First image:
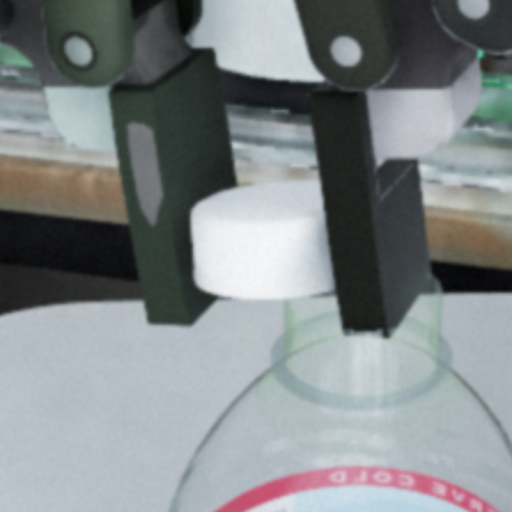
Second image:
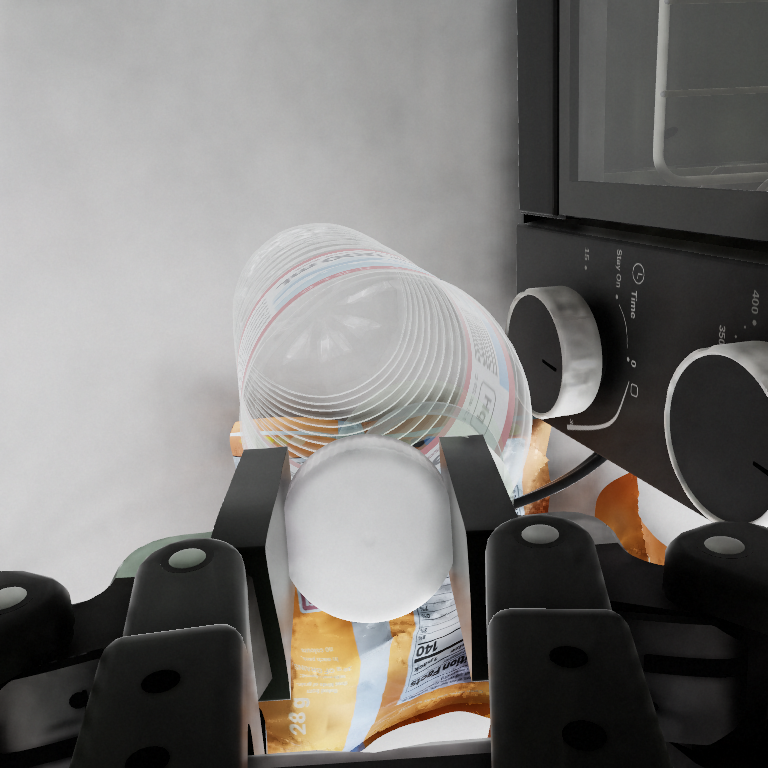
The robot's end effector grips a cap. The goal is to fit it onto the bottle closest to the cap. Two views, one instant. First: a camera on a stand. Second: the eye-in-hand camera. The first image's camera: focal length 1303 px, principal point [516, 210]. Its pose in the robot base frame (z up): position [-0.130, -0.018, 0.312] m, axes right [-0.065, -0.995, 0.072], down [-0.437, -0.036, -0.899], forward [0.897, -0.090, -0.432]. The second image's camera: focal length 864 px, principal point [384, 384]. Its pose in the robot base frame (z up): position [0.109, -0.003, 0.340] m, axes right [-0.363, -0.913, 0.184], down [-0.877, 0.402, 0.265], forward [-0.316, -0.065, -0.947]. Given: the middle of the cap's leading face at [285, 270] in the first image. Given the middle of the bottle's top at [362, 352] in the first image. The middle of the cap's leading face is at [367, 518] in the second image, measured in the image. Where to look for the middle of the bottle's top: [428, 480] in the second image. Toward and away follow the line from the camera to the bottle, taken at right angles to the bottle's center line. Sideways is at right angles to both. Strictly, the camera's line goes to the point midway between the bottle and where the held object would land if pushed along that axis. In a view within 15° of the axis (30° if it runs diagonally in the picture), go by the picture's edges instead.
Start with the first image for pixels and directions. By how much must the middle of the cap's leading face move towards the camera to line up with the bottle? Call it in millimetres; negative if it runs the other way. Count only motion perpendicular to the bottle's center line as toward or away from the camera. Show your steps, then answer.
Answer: The first image: leading end at [285, 270], bottle at [362, 352]
The second image: leading end at [367, 518], bottle at [428, 480]
Let g be the gap along the axis, d the offset away from the first image's camera, and s the offset to the right in the first image
s ≈ -11.8 mm
In the first image it looks 12.3 mm out along the axis: 0.85 g + 0.53 d + 0.02 s = 12.3
In the second image it looks 0.0 mm out along the axis: 0.43 g - 0.9 d + 0.08 s = 0.0
Solving: g = 11.9 mm, d = 4.6 mm
So: +4.6

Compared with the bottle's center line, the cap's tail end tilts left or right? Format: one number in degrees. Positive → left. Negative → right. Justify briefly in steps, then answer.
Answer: Leading end at [285, 270]
10 mm back along its center line: [280, 207]
If it were straight, that would be at [285, 212]
The difference has a component of 4.7 px left
At about 6.75 px/mm, that's 4.7 / 6.75 = 0.7 mm
Its tail end leans asin(0.7 / 10) = 4° that way, so its leading end points right
So: +4

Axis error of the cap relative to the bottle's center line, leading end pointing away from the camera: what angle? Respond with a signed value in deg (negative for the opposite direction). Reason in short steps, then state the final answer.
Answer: If it were straight, the cap would be seen about 61° from end-on
It's seen about 73° from end-on
Its tail end leans 73 - 61 = 12° away from the camera, so its leading end points towards the camera
So: -12
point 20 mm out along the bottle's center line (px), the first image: [364, 238]
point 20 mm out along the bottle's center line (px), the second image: [458, 529]
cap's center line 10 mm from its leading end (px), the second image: [368, 536]
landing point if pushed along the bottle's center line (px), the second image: [356, 489]
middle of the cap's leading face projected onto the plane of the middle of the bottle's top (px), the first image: [285, 336]
